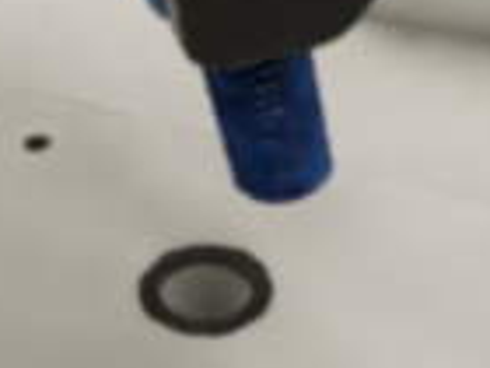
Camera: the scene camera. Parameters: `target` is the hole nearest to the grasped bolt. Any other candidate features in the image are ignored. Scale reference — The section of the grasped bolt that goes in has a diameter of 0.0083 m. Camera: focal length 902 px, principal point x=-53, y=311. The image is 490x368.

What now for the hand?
Swing the grasped bolt's tail end 13 degrees right and 6 degrees to the far side, pivoting on its leading end. Shift the grasped bolt 6.2 mm left and 2.2 mm to the near side. Then slide it straight in.
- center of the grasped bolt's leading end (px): x=282, y=171
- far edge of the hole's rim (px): x=208, y=257
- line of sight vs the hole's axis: 45 degrees
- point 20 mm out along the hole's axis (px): x=210, y=117
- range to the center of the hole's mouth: 9.3 cm
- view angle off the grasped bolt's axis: 47 degrees
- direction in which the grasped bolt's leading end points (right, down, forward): [0.42, 0.61, 0.67]
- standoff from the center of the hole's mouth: 12.7 mm
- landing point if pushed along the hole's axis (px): x=272, y=275
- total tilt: 15 degrees
